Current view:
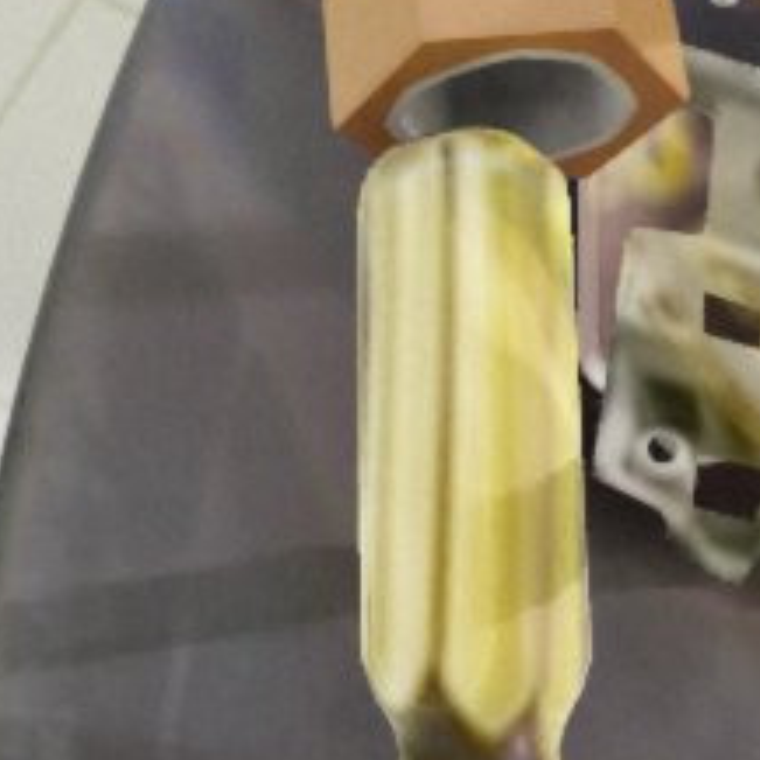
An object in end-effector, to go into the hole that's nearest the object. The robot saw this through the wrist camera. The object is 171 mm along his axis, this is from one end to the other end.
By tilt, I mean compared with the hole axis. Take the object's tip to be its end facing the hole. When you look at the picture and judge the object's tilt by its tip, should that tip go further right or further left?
The tip should go further left.

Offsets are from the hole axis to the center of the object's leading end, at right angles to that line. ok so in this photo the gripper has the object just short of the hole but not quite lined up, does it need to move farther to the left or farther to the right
farther to the right

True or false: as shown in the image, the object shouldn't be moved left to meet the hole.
True
